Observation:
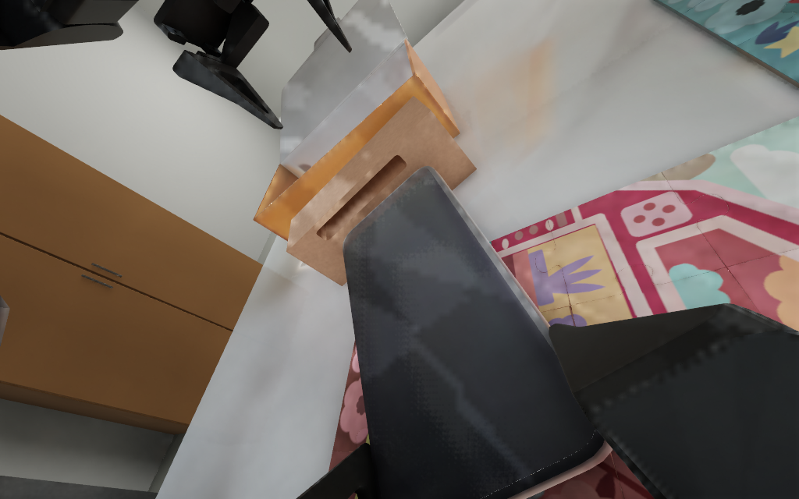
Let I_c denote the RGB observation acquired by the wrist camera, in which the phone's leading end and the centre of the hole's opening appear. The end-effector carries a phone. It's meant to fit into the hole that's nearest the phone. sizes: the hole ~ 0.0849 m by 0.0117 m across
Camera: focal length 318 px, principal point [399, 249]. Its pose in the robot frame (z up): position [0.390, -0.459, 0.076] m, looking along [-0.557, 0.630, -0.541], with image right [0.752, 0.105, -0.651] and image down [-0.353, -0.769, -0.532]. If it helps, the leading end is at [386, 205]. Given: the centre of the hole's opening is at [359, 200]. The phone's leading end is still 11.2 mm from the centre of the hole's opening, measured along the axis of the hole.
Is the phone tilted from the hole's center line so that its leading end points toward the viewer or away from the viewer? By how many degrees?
3.6 deg toward
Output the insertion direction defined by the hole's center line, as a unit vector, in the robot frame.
[-0.39, 0.92, 0.00]
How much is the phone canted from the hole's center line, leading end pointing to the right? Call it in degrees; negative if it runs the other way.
-1.1
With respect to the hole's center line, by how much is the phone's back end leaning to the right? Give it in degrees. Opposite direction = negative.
1.1
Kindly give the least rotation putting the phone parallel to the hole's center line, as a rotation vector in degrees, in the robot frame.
[-3, -1, 1]
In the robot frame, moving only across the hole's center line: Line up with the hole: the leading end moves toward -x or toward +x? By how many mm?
12.1 mm -x
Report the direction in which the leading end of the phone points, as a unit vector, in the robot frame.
[-0.37, 0.93, 0.06]
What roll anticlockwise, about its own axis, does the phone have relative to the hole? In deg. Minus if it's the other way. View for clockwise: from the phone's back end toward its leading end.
-0.1
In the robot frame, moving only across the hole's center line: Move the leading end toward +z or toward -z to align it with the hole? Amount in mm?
11.5 mm +z
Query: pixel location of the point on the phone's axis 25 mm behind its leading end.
[393, 225]
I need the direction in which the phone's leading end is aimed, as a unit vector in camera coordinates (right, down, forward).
[-0.22, -0.62, 0.76]
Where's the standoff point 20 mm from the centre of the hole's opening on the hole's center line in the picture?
[362, 213]
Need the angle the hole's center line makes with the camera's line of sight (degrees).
27.0
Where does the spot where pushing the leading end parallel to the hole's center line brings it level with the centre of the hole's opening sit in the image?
[383, 198]
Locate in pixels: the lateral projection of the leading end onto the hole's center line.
[361, 207]
